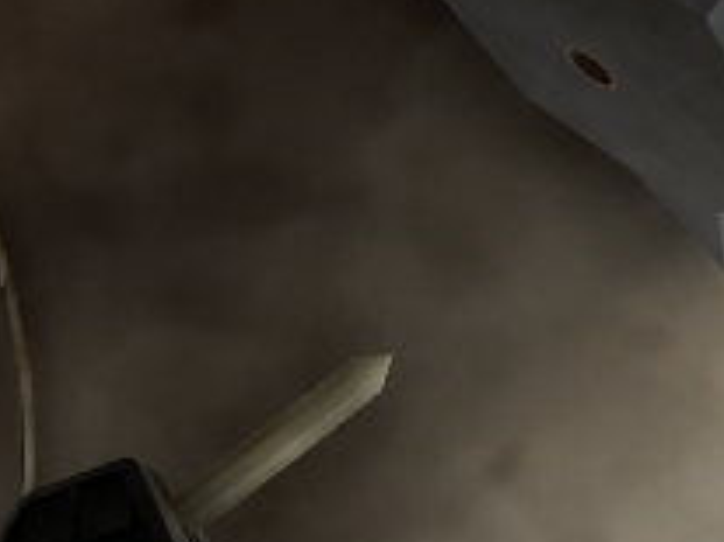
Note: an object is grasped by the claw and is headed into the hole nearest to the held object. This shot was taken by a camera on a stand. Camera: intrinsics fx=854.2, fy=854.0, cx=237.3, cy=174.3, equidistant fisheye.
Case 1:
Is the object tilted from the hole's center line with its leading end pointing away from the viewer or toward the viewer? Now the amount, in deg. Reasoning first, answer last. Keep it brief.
If it were straight, the object would be seen about 94° from end-on
It's seen about 82° from end-on
Its rear end leans 94 - 82 = 12° toward the viewer, so its leading end points away from the viewer
So: 12° away

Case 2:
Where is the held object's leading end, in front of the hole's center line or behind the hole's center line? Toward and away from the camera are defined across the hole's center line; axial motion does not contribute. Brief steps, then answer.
Leading end at [392, 352], hole at [590, 68]
Gap along the axis ≈ 30.6 mm
Pushed straight in, it lands at [606, 94]
Its miss has a component of 11.0 px away from the viewer
Scale that way ≈ 3.48 px/mm
Offset = 11.0 / 3.48 = 3.2 mm
So: Behind

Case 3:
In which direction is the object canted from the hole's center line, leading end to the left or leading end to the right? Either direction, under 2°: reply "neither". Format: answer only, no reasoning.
Right

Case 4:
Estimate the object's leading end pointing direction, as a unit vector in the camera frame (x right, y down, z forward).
[0.79, -0.60, 0.12]
